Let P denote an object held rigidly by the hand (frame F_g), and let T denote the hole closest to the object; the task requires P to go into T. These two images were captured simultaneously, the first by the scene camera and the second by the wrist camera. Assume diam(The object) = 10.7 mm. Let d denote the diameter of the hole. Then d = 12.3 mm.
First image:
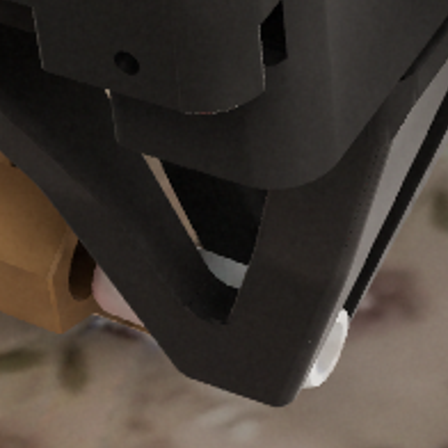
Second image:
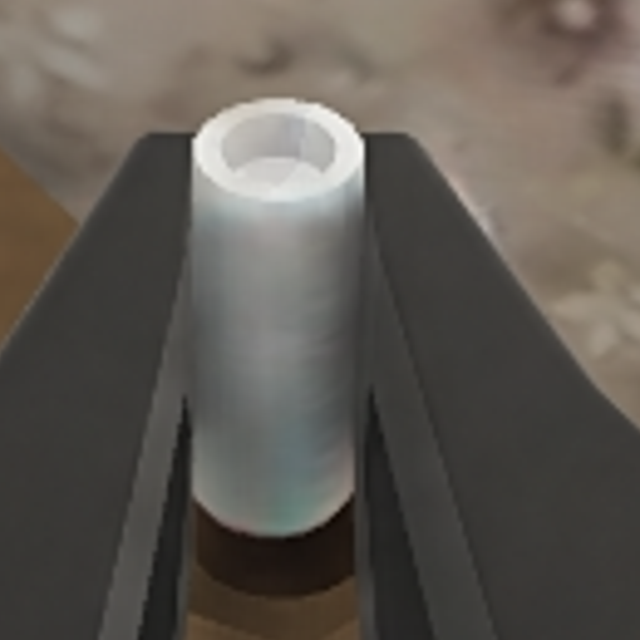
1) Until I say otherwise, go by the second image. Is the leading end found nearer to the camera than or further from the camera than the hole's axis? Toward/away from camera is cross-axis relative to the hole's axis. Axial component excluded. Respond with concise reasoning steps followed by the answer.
The second image: leading end at (271, 485), hole at (281, 525)
The first image: leading end at (112, 264), hole at (95, 251)
Let g be the gap along the axis, d the offset away from the second image's camera, and s the offset to the right in the second image
s ≈ -0.7 mm
In the second image it looks 2.6 mm out along the axis: 0.64 g + 0.77 d = 2.6
In the first image it looks 2.3 mm out along the axis: 0.93 g + 0.29 d - 0.24 s = 2.3
Solving: g = 1.7 mm, d = 2.0 mm
Answer: Further
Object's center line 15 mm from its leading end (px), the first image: (225, 308)
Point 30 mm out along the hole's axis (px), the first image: (327, 338)
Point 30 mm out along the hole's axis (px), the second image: (287, 172)
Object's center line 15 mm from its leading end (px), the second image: (275, 320)
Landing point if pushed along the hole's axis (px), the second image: (271, 502)
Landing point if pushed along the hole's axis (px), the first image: (99, 259)

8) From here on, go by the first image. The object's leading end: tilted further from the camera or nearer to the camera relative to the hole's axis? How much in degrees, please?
0°
